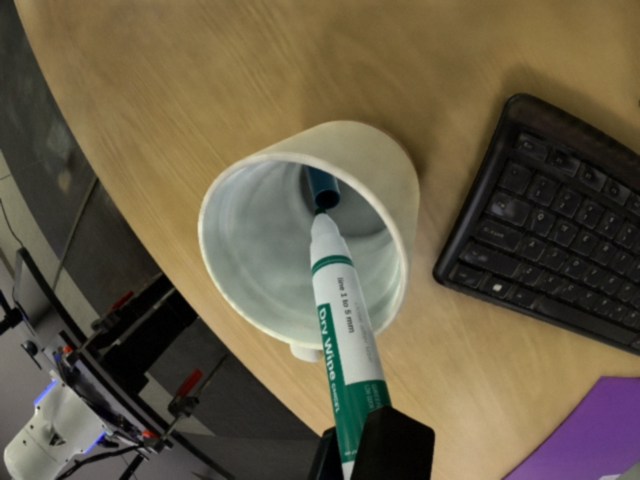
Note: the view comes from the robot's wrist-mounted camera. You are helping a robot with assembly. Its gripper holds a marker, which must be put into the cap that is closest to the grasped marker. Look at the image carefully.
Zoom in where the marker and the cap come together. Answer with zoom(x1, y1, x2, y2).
zoom(280, 170, 380, 270)
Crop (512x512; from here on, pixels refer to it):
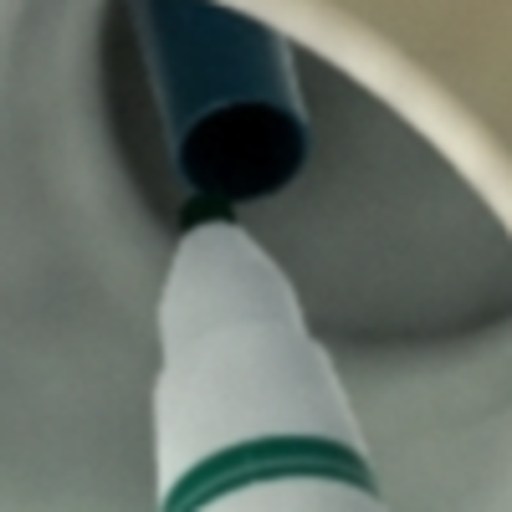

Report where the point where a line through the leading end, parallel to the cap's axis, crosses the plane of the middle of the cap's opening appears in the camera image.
(192, 117)

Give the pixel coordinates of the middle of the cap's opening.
(242, 151)

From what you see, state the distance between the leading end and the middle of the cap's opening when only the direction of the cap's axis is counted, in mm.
12.3 mm

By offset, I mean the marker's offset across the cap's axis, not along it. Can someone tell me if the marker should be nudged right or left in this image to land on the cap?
It should be nudged right.

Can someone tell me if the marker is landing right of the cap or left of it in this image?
It's landing left of it.

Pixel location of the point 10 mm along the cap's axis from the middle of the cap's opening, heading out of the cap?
(257, 215)

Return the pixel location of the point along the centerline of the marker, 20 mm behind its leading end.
(244, 348)

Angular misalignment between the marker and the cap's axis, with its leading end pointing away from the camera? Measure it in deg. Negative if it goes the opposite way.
-0.3

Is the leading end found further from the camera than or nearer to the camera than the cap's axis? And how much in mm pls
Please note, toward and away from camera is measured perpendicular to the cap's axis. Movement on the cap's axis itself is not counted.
nearer, 5.9 mm

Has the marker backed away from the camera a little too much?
No

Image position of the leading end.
(210, 196)

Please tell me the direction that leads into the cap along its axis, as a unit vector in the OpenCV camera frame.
[-0.14, -0.72, 0.68]

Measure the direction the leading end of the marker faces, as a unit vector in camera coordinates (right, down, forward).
[-0.14, -0.73, 0.67]

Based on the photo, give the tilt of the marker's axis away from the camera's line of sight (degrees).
42.2°
